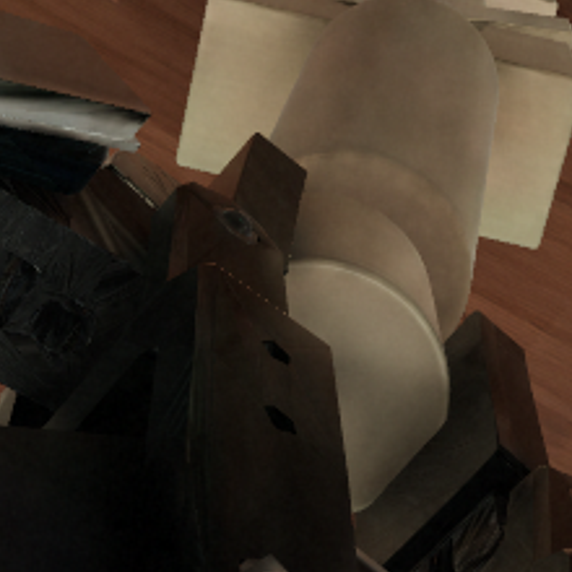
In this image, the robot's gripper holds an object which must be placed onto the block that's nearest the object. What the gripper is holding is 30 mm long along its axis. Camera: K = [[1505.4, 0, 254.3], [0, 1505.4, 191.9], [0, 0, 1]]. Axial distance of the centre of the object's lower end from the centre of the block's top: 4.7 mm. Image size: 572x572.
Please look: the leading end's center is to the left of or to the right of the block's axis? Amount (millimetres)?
Left, 3.2 mm
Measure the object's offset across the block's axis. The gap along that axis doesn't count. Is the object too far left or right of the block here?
left
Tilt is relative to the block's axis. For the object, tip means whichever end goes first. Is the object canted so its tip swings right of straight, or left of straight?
Left
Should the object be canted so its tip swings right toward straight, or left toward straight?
Right
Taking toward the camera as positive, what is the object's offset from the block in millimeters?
-2.9 mm
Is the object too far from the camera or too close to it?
Too far from the camera, by 2.9 mm.
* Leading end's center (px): (312, 304)
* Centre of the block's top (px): (344, 273)
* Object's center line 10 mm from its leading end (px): (312, 330)
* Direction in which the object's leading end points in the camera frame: [0.05, -0.23, 0.97]
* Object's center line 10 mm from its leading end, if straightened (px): (306, 335)
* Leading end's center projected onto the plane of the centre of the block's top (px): (315, 290)
